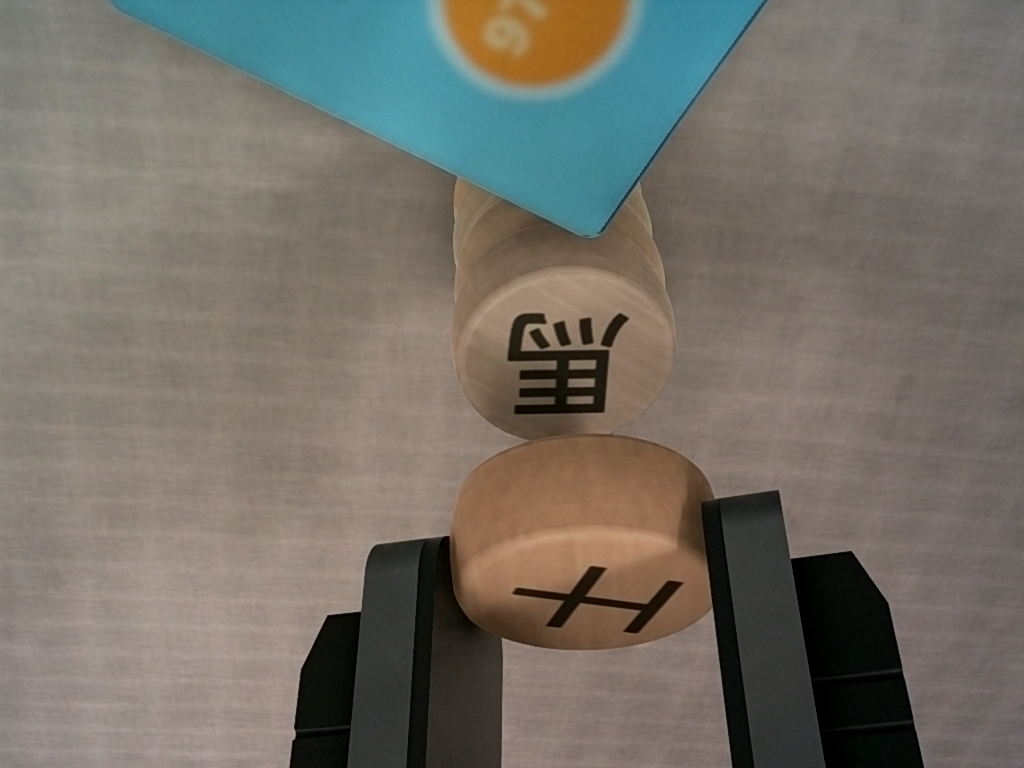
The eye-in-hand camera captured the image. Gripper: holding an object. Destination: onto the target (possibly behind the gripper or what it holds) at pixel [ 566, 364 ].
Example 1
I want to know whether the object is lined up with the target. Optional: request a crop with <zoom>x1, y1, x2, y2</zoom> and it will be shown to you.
<zoom>280, 80, 890, 690</zoom>
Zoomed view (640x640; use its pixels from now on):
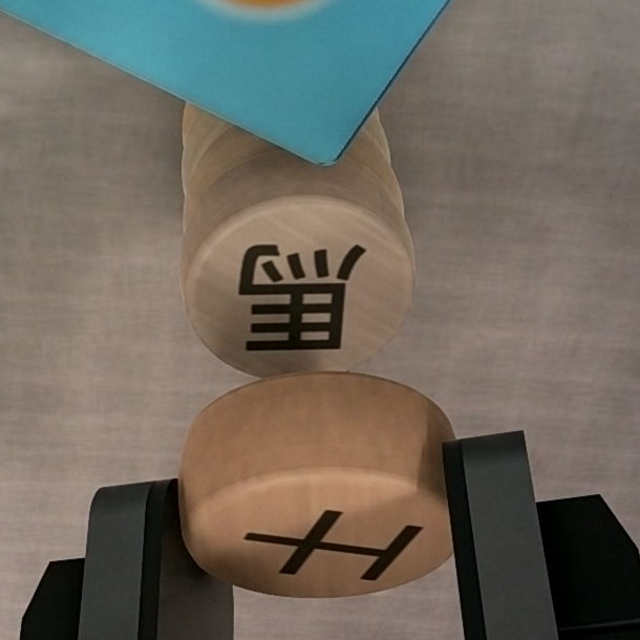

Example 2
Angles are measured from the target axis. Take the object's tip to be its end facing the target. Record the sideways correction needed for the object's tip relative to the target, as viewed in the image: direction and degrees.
Left, 5°

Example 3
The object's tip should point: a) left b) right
a

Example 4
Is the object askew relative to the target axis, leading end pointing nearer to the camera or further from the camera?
Nearer
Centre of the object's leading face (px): (318, 439)
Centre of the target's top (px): (300, 298)
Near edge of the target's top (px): (286, 199)
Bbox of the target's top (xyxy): [183, 198, 415, 385]
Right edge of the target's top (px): (417, 281)
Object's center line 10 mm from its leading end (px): (322, 540)
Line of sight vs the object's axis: 60 deg
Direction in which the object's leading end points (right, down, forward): [0.00, -0.81, 0.59]
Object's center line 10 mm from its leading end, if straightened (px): (329, 521)
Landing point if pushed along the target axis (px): (298, 297)
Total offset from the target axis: 0.2 mm
